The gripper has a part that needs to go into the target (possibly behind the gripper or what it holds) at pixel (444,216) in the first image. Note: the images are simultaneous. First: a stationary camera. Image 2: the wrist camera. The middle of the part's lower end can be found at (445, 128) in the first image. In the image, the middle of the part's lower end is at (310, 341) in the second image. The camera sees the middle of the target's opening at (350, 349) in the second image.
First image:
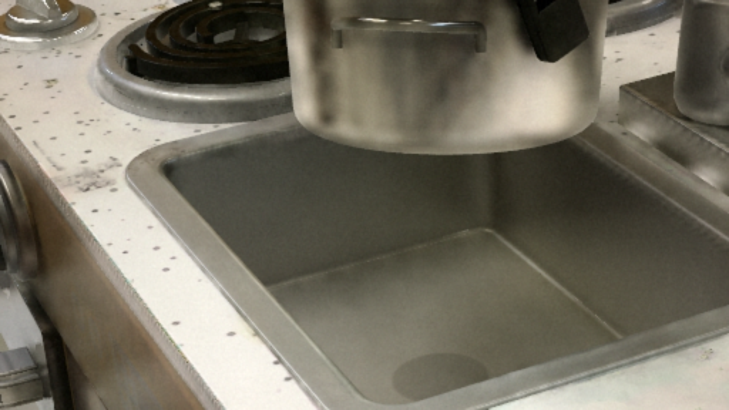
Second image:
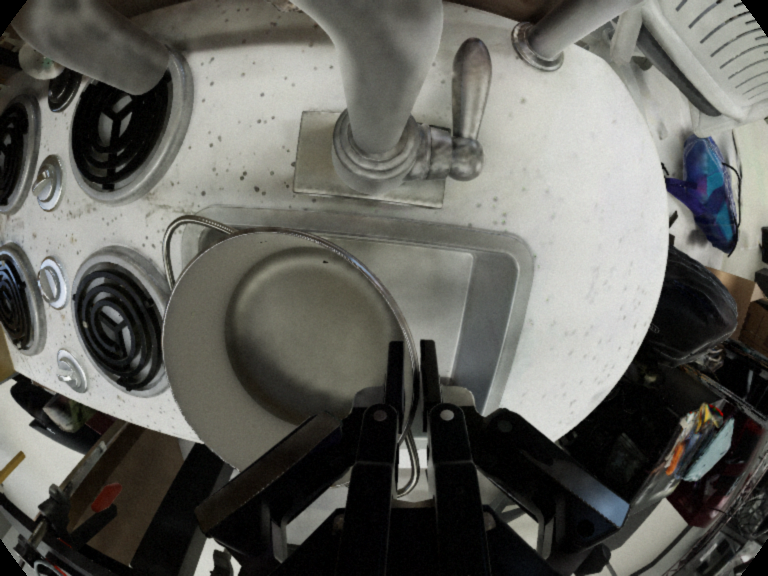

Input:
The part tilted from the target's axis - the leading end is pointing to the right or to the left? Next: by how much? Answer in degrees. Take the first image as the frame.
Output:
3° left
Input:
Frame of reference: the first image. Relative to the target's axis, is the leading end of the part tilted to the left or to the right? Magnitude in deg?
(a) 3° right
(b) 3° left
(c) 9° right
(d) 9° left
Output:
b
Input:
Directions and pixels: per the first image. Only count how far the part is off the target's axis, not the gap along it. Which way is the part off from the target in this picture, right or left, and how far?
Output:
Right, 2.4 mm
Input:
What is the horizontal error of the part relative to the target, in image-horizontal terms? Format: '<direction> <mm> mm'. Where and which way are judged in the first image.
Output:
right 2.4 mm
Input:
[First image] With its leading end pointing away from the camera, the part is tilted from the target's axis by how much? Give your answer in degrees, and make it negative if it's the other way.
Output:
-12
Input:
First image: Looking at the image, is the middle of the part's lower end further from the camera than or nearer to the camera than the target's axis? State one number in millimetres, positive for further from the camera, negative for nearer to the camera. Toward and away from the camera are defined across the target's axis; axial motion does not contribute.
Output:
29.2
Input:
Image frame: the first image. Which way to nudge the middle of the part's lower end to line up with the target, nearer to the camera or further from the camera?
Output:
nearer
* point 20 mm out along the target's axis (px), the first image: (441, 169)
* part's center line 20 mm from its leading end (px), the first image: (445, 78)
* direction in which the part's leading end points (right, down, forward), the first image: [0.01, 0.97, 0.24]
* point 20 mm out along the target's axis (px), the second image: (349, 363)
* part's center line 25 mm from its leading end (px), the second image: (296, 353)
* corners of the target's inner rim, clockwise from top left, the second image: (198, 223), (522, 254), (475, 436), (214, 416)
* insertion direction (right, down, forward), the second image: [-0.07, -0.26, 0.96]
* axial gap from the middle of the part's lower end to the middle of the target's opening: 23.6 mm
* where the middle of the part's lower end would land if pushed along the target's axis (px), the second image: (315, 327)
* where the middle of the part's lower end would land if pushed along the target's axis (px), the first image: (448, 183)
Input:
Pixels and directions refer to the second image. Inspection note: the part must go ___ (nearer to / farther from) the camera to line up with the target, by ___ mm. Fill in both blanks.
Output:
Farther from, 11.2 mm
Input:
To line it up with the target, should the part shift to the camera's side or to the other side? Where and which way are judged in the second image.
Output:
the other side
